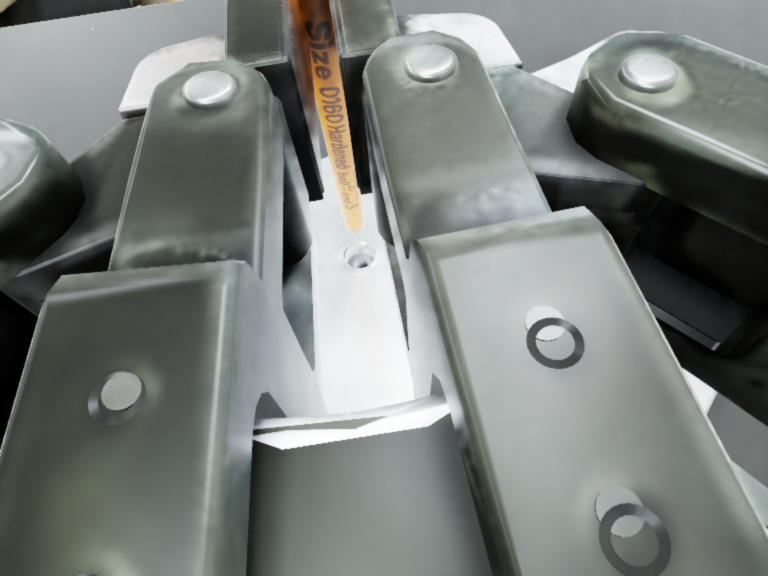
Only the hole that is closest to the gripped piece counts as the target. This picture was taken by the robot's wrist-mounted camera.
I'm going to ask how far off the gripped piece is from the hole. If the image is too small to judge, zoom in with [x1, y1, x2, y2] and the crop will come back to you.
[310, 180, 440, 310]
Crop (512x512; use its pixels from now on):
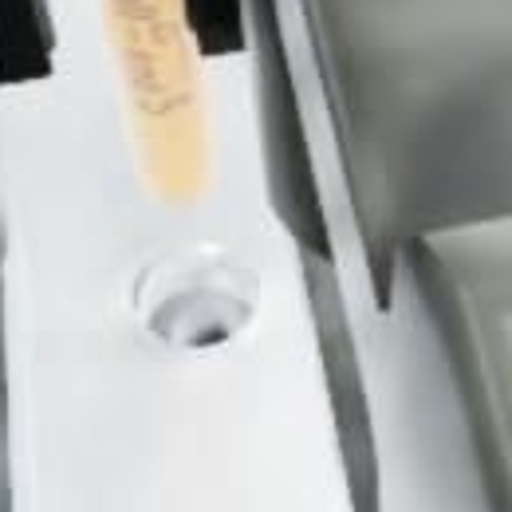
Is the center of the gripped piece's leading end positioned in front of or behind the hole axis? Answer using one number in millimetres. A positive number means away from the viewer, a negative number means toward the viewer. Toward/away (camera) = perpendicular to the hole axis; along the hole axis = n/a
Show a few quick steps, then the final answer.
Lower end at [183, 202], hole at [195, 295]
Gap along the axis ≈ 5.6 mm
Pushed straight in, it lands at [188, 237]
Its miss has a component of 57.9 px away from the viewer
Scale that way ≈ 7.81 px/mm
Offset = 57.9 / 7.81 = 7.4 mm
So: 7.4
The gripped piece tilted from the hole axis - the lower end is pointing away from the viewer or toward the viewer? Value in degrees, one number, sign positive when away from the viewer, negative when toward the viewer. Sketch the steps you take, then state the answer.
If it were straight, the gripped piece would be seen about 40° from end-on
It's seen about 19° from end-on
Its tail end leans 40 - 19 = 21° toward the viewer, so its lower end points away from the viewer
So: 21
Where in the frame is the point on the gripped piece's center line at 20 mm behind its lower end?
[170, 131]
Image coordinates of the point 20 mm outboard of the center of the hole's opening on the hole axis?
[176, 164]
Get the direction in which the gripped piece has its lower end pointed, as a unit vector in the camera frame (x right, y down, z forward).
[0.00, 0.21, 0.98]
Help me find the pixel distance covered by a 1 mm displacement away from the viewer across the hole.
8.0
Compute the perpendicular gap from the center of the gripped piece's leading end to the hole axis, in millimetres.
7.4
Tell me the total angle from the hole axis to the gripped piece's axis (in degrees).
21
